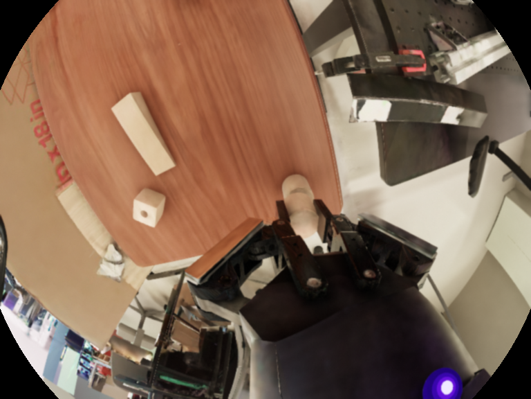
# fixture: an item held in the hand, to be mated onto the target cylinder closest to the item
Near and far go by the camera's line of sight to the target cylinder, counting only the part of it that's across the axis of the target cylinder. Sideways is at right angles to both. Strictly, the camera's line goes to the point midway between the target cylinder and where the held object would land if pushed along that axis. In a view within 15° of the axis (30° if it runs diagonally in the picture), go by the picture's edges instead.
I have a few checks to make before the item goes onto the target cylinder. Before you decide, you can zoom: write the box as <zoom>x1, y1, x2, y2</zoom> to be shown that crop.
<zoom>230, 160, 330, 260</zoom>
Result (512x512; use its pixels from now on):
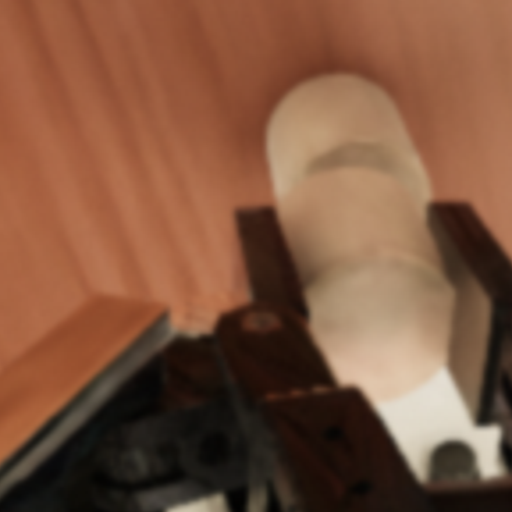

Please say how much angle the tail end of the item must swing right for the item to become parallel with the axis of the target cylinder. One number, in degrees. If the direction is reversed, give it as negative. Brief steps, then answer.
Leading end at [343, 238]
20 mm back along its center line: [364, 302]
If it were straight, that would be at [363, 305]
The difference has a component of 1.5 px right
At about 6.2 px/mm, that's 1.5 / 6.2 = 0.2 mm
Its tail end leans asin(0.2 / 20) = 1° that way, so its leading end points left
Final answer: -1

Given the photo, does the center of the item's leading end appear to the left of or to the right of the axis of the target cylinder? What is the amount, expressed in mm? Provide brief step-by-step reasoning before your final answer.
Leading end at [343, 238], target cylinder at [357, 209]
Gap along the axis ≈ 10.0 mm
Pushed straight on, it lands at [334, 209]
Its miss has a component of 22.1 px left
Scale that way ≈ 5.36 px/mm
Offset = 22.1 / 5.36 = 4.1 mm
Final answer: left, 4.1 mm

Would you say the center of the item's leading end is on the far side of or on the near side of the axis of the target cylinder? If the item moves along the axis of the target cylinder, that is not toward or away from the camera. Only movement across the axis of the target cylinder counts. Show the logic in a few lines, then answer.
Leading end at [343, 238], target cylinder at [357, 209]
Gap along the axis ≈ 10.0 mm
Pushed straight on, it lands at [334, 209]
Its miss has a component of 7.9 px to the near side
Scale that way ≈ 4.51 px/mm
Offset = 7.9 / 4.51 = 1.8 mm
Final answer: near side

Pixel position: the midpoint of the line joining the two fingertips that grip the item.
[349, 255]

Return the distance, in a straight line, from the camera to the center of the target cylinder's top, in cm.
19.0 cm

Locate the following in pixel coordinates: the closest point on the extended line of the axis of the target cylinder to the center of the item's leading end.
[367, 238]
